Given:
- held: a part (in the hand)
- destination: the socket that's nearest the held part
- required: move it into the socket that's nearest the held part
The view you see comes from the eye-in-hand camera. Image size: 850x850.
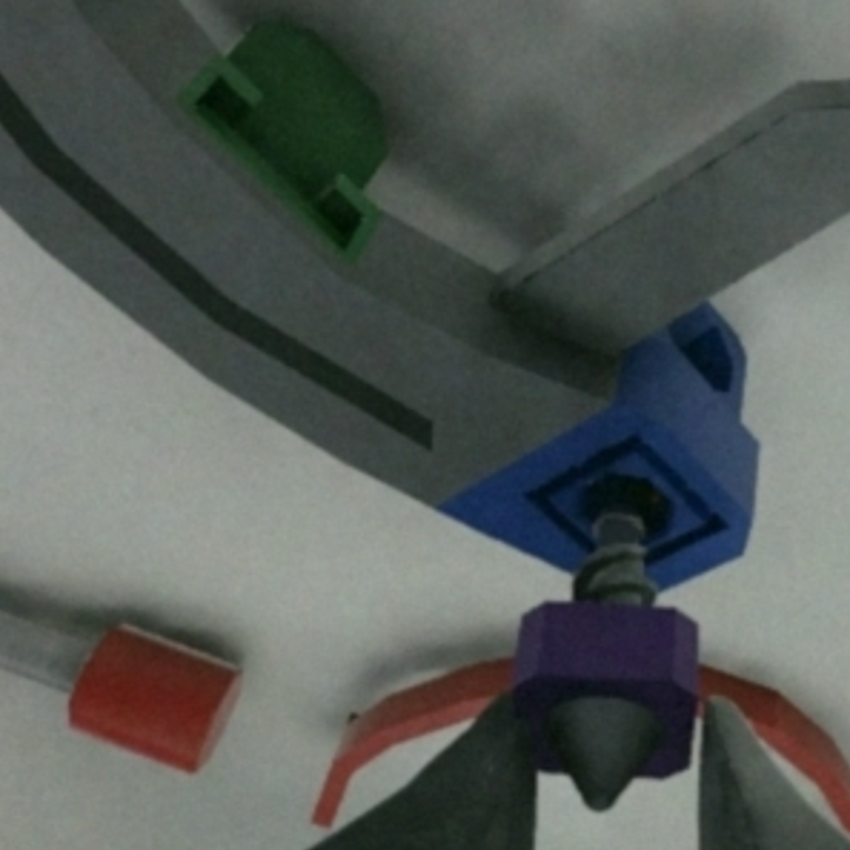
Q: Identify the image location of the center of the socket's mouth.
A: (624, 511)
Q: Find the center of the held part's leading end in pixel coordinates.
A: (619, 515)
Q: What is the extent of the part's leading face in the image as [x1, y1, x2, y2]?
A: [596, 500, 642, 531]
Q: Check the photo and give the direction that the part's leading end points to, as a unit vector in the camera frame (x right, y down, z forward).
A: [0.05, -0.74, 0.68]
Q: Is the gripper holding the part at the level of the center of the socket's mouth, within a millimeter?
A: Yes
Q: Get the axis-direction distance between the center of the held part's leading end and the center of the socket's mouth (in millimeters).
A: 0
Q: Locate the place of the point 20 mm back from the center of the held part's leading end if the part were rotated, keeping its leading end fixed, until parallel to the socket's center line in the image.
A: (597, 628)
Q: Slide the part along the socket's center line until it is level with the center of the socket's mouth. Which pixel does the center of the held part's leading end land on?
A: (620, 513)
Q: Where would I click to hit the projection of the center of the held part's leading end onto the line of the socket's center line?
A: (624, 513)
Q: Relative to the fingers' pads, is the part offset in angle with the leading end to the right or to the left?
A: Right
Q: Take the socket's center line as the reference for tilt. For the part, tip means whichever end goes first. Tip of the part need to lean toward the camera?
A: No
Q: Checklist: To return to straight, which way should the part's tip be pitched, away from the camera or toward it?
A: The tip should be pitched 1.6° away from the camera.
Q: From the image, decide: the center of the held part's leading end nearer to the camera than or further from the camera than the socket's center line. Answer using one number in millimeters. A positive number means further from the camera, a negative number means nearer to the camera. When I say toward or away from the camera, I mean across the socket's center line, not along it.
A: 1
